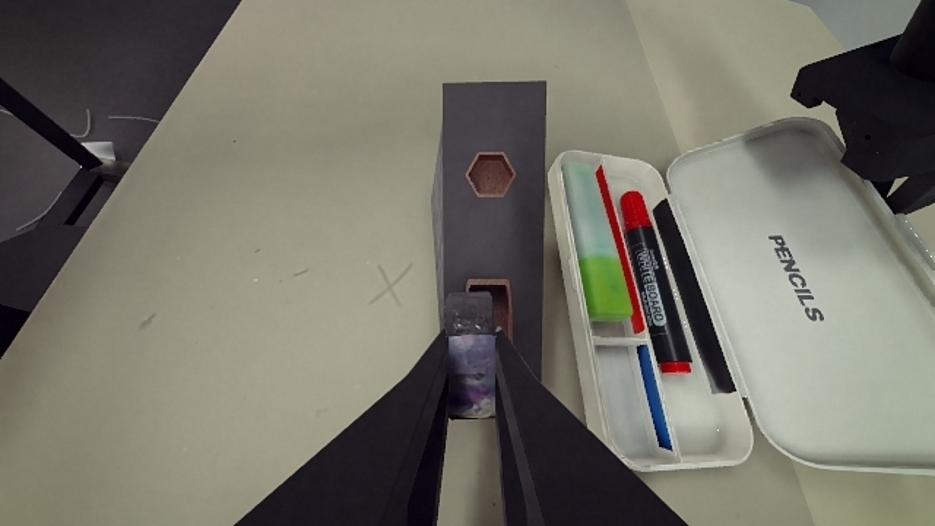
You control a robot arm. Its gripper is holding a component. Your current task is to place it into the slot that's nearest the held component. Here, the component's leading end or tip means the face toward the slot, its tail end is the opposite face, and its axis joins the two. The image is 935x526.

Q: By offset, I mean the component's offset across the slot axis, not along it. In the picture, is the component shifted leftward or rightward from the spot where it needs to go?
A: It's shifted leftward.
